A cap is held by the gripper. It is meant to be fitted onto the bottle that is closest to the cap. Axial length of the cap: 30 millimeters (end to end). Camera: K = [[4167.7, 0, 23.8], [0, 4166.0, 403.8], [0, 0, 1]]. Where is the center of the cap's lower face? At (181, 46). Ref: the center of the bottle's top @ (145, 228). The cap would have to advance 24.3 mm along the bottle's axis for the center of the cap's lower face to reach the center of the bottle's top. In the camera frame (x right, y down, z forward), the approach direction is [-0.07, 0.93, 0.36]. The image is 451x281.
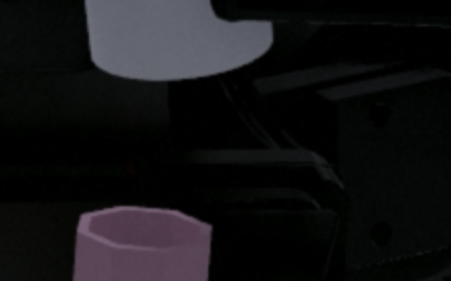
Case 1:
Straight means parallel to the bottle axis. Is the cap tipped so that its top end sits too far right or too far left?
left
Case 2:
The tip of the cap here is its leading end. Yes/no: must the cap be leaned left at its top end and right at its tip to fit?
no
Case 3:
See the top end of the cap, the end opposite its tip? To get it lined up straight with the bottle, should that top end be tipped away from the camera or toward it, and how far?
Away from the camera, 5 degrees.
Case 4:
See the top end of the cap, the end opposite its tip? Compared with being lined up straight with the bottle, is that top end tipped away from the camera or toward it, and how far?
Toward the camera, 5 degrees.
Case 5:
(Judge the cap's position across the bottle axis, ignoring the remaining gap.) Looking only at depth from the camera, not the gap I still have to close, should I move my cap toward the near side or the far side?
Toward the near side.
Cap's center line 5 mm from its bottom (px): (178, 10)
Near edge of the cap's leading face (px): (180, 79)
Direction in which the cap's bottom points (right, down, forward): [0.11, 0.90, 0.42]
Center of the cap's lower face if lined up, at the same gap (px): (160, 50)
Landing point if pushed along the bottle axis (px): (166, 223)
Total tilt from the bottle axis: 11°
